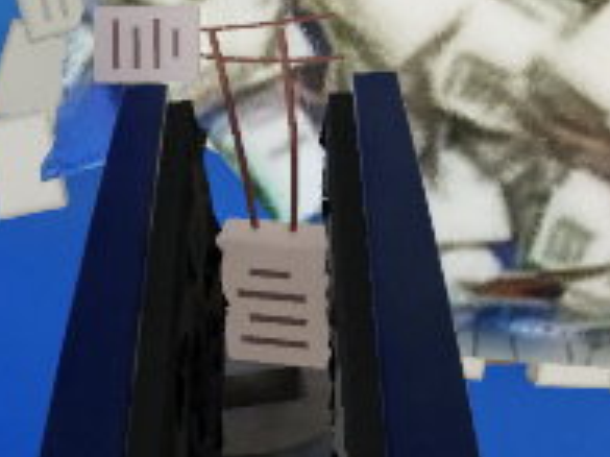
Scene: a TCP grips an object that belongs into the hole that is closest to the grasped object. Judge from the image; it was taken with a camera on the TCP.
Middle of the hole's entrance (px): x=243, y=389
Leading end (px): x=281, y=352
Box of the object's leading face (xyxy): [226, 333, 336, 372]
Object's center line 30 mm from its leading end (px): x=262, y=77
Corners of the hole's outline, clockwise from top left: x=180, y=381, x=299, y=365, x=310, y=397, x=184, y=415
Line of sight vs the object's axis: 51.1°
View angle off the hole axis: 59.0°
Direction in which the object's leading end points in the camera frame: [0.07, 0.82, 0.56]
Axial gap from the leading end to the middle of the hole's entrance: 3.1 mm
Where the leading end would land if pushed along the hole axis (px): x=283, y=378

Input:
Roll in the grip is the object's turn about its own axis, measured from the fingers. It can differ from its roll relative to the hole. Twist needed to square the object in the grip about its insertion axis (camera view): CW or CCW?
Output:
CCW

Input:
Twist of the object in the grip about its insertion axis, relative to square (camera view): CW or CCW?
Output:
CW

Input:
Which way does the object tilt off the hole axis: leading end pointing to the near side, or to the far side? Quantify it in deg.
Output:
Far side, 10.0°

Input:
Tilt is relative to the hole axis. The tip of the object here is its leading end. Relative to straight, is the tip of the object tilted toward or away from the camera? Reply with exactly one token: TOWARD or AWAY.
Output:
AWAY

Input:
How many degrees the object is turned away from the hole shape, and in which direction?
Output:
23.1° clockwise

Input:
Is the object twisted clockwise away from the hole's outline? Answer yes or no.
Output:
Yes

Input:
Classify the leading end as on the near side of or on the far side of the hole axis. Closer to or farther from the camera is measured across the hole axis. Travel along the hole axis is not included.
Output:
Far side

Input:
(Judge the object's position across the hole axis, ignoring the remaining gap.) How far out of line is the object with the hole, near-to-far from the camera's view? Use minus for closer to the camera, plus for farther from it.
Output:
+1.6 mm

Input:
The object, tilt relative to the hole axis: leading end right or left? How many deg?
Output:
Left, 0.1°
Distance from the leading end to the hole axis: 4.5 mm
